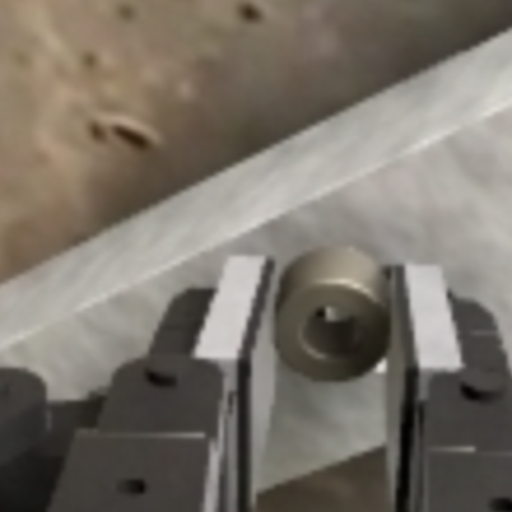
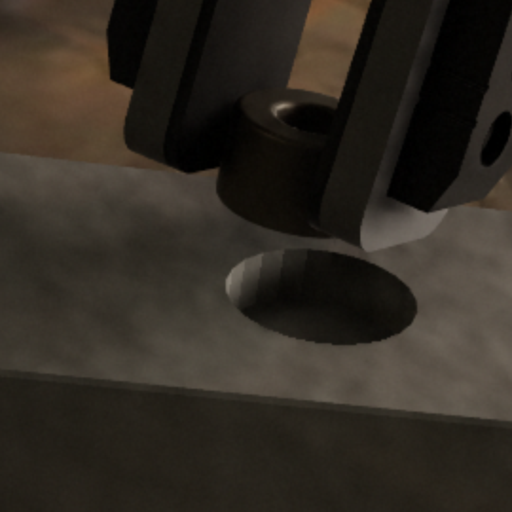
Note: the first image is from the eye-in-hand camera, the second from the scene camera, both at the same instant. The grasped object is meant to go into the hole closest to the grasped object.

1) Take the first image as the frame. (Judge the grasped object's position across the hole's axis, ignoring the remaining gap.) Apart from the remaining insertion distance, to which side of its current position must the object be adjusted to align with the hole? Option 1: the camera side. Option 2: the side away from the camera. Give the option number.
2
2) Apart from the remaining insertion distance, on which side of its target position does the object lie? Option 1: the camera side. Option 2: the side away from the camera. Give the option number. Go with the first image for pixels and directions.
1
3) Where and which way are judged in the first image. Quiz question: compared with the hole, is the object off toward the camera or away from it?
Toward it
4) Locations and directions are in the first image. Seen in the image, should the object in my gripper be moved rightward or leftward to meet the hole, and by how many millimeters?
Rightward, 9.1 mm
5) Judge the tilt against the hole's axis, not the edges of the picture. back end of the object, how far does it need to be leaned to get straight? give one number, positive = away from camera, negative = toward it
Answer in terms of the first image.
+6°
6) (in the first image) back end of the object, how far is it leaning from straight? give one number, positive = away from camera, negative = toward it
-6°
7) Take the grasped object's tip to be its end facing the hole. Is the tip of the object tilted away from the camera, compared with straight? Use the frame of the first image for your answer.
Yes
